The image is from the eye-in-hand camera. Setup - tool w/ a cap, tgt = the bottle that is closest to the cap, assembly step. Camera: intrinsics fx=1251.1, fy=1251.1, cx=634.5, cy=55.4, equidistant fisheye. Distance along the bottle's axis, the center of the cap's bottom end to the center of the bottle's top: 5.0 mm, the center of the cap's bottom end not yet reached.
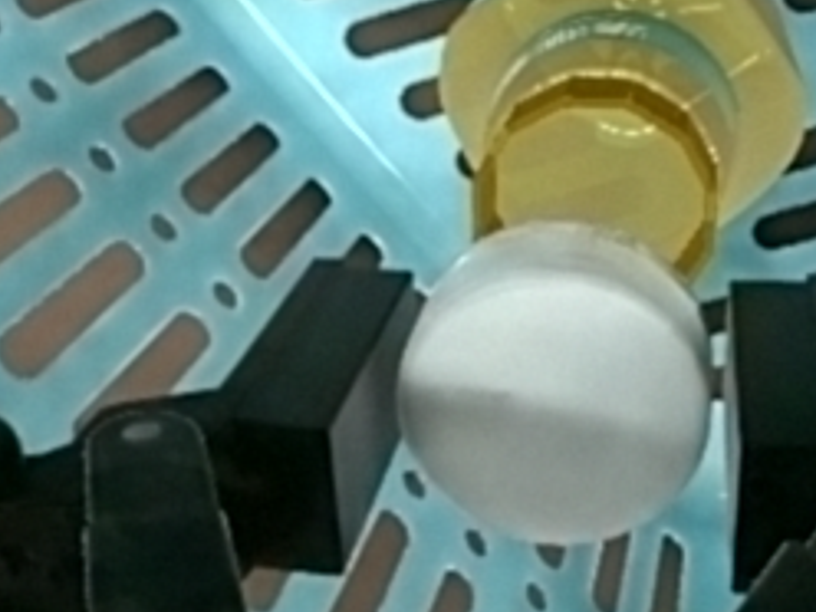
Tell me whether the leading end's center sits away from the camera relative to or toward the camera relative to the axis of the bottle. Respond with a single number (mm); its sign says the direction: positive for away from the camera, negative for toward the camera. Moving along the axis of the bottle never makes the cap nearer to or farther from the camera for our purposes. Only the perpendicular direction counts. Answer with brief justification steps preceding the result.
Leading end at [564, 357], bottle at [592, 217]
Gap along the axis ≈ 5.0 mm
Pushed straight on, it lands at [568, 341]
Its miss has a component of 126.6 px away from the camera
Scale that way ≈ 6.92 px/mm
Offset = 126.6 / 6.92 = 18.3 mm
So: 18.3

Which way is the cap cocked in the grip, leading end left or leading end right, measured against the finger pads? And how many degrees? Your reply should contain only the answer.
0°
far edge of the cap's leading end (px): [536, 478]
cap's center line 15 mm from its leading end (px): [552, 411]
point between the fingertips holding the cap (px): [573, 327]
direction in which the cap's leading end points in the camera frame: [0.04, -0.21, 0.98]
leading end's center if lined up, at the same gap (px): [589, 230]
